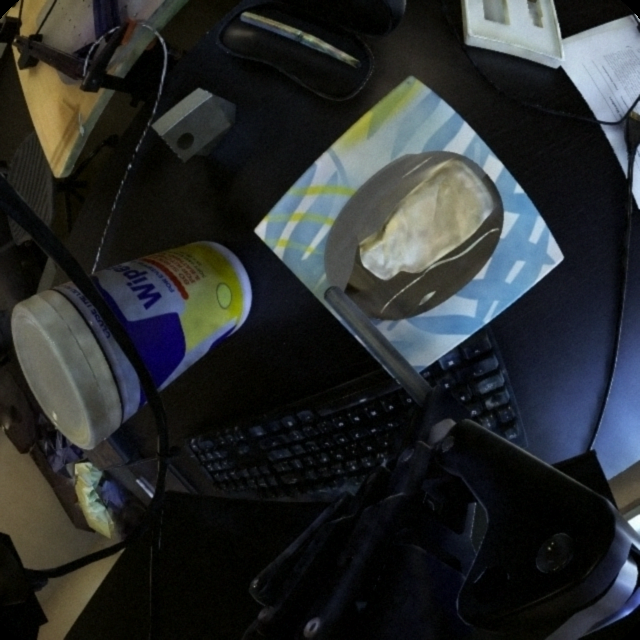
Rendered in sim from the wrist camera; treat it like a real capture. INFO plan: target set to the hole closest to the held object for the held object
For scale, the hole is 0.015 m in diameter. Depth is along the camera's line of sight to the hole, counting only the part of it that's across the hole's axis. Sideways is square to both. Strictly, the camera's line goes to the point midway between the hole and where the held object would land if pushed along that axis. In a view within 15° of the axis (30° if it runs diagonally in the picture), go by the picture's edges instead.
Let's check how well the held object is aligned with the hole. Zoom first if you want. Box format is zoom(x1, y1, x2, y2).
zoom(110, 60, 410, 360)
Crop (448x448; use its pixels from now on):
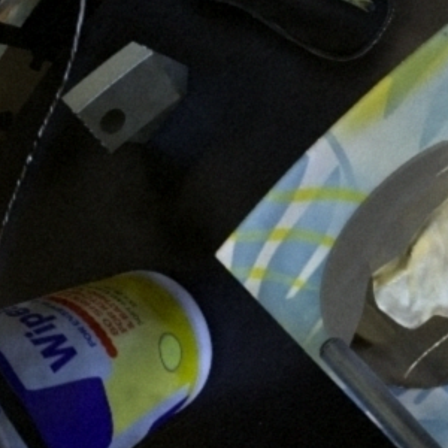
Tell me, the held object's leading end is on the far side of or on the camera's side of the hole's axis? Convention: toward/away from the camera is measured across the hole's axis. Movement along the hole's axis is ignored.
far side
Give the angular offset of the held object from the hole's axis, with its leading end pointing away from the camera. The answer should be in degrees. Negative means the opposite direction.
2
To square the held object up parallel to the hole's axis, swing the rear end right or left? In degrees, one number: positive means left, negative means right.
0
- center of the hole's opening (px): (112, 121)
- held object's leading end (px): (326, 343)
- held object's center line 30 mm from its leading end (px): (388, 411)
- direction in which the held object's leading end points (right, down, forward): [-0.62, -0.71, 0.32]
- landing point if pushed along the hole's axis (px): (113, 127)
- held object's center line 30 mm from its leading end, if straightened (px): (389, 411)
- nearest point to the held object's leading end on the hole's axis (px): (329, 335)
